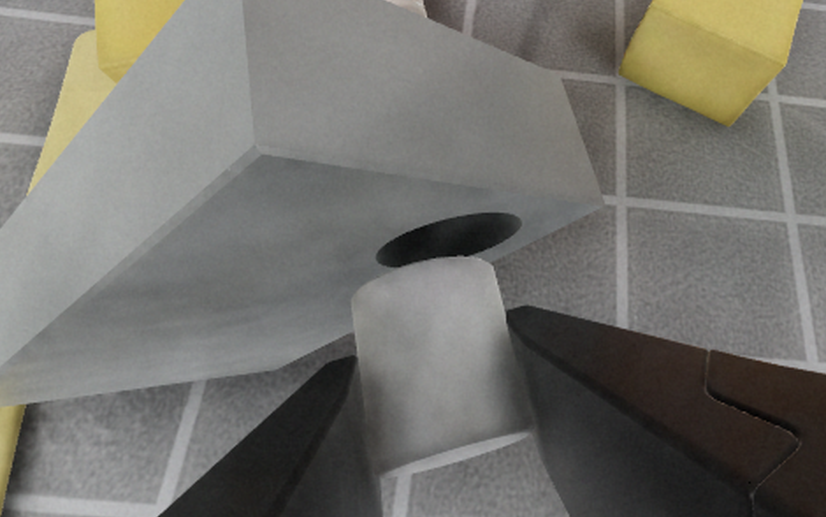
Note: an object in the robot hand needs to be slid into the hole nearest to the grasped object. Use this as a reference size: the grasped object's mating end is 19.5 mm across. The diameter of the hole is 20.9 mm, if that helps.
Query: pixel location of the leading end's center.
[423, 285]

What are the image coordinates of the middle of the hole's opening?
[450, 242]

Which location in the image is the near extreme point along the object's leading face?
[416, 260]

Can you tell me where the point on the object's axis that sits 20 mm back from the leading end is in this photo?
[453, 445]

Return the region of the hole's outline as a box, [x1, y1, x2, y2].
[375, 212, 521, 267]

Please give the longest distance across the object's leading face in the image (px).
146 px

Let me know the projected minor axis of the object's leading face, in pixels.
47 px

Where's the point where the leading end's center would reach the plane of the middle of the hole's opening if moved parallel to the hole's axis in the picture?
[416, 250]

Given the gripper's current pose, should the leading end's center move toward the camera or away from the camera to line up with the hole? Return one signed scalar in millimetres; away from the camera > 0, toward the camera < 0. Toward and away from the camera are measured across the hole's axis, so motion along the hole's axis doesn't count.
0.1

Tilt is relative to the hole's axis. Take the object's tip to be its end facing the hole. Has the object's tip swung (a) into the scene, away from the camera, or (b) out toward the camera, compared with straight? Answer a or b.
a

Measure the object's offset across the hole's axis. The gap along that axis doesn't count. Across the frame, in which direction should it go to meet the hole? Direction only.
right

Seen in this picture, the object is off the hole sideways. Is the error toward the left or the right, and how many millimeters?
Toward the left, 4.8 mm
